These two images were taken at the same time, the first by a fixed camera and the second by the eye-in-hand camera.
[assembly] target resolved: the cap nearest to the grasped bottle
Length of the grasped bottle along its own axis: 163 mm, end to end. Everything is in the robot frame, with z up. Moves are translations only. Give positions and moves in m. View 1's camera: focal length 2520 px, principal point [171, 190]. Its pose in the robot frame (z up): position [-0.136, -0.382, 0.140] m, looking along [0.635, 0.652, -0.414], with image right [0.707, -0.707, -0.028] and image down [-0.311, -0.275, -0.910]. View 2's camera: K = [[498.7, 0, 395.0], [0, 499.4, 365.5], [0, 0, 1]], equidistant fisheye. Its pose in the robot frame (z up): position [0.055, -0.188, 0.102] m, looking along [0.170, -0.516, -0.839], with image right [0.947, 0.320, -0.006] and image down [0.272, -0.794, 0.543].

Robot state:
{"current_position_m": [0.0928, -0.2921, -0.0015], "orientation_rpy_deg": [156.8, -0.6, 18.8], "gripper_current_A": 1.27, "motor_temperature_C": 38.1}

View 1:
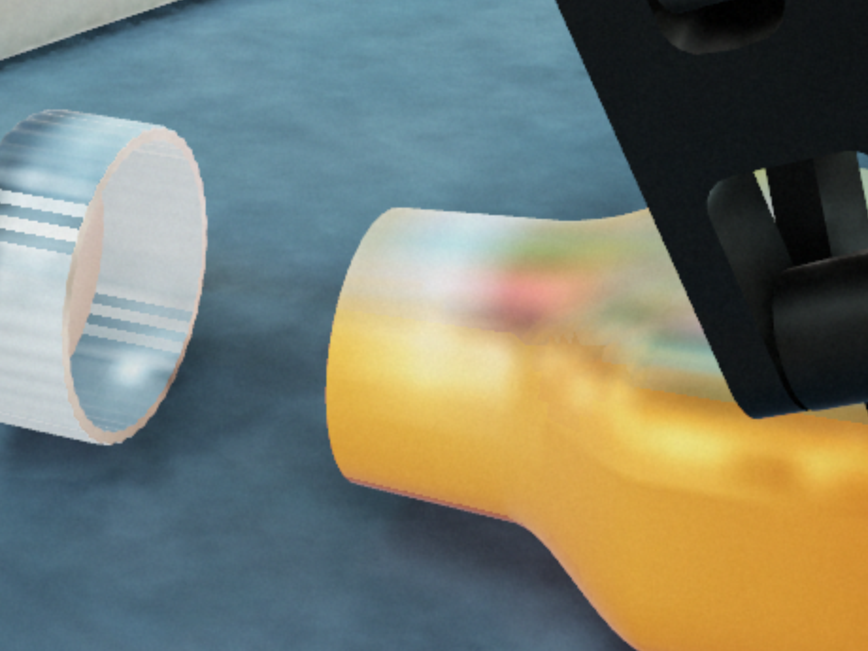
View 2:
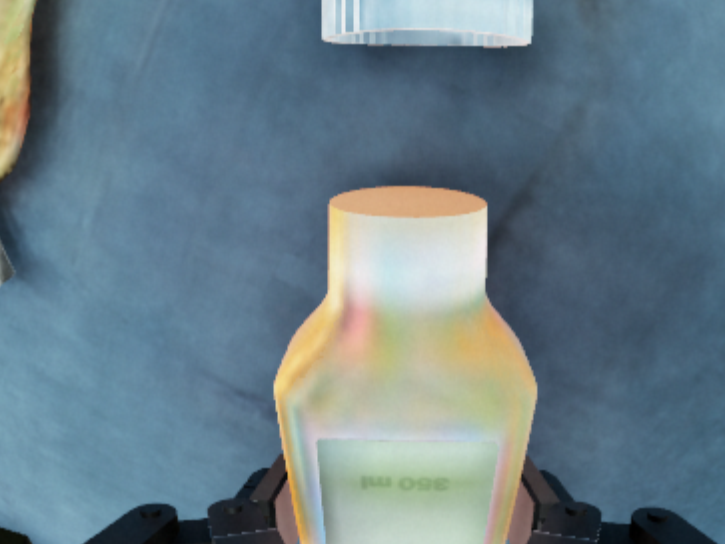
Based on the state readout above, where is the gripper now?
[0.0928, -0.2921, -0.0015]
